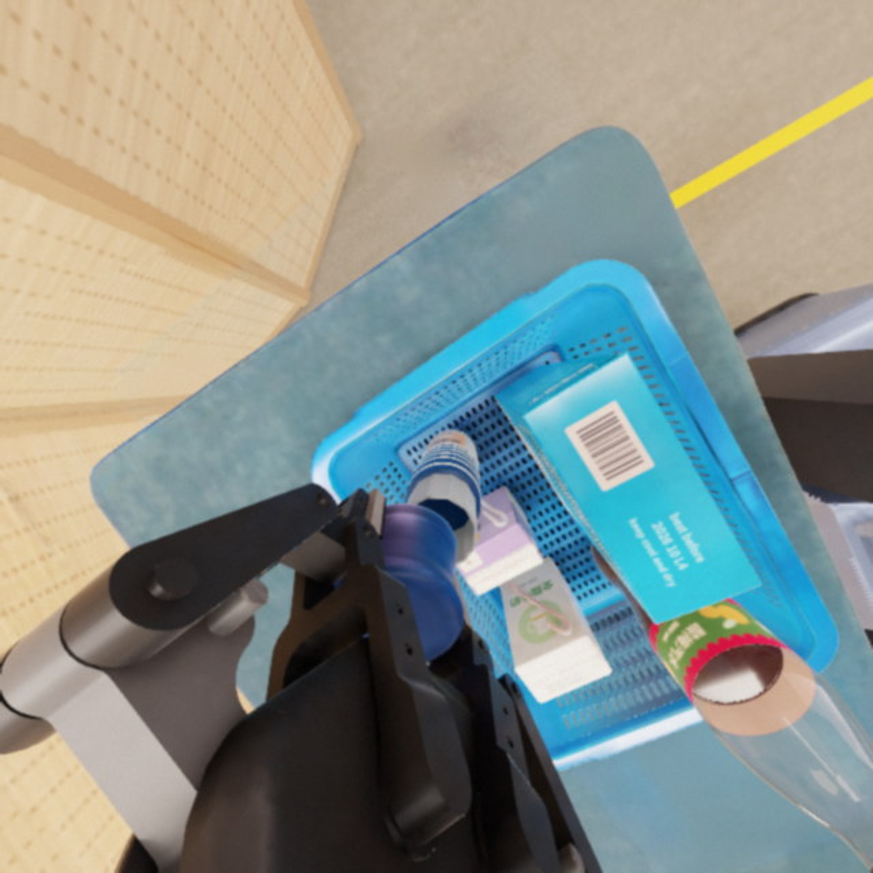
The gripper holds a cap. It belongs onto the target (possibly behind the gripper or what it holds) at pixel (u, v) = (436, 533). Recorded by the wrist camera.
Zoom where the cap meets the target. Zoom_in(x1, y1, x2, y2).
zoom_in(300, 420, 510, 630)
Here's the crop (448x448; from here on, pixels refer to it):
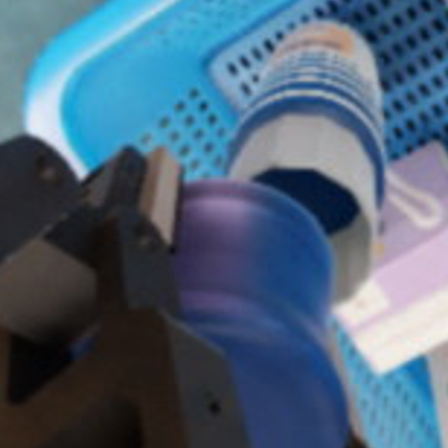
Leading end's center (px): [225, 270]
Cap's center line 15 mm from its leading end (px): [216, 324]
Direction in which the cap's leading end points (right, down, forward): [0.03, -0.37, 0.93]
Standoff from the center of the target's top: 13.9 mm
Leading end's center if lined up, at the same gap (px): [285, 273]
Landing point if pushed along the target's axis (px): [237, 238]
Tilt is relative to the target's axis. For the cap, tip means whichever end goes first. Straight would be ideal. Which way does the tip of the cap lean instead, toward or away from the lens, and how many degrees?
Toward the lens, 9°
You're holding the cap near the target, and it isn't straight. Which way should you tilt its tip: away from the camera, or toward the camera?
away
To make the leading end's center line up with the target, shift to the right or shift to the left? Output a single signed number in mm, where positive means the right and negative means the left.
12.7
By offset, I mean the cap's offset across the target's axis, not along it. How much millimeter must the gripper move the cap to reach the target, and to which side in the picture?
12.7 mm to the right
